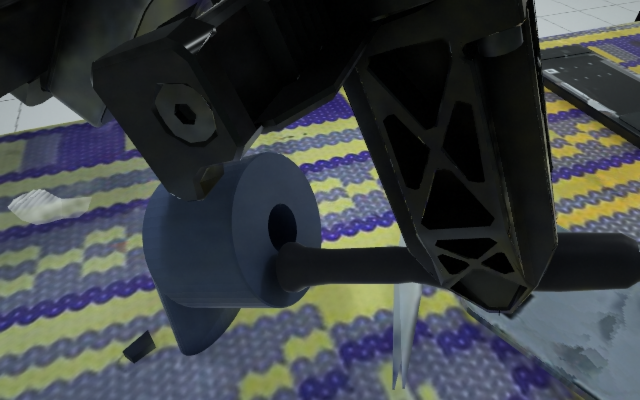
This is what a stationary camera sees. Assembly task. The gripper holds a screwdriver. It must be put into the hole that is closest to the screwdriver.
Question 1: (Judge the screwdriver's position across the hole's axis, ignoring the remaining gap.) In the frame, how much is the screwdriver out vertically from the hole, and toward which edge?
12.5 mm, toward the bottom edge
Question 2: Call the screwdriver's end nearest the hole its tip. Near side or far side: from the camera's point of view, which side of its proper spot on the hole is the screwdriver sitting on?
Near side
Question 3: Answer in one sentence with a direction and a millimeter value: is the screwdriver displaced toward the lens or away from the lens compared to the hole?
It is displaced 3.0 mm toward the lens.
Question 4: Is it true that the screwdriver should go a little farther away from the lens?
Yes
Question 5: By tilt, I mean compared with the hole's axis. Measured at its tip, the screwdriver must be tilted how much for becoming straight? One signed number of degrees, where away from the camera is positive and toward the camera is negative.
+2°
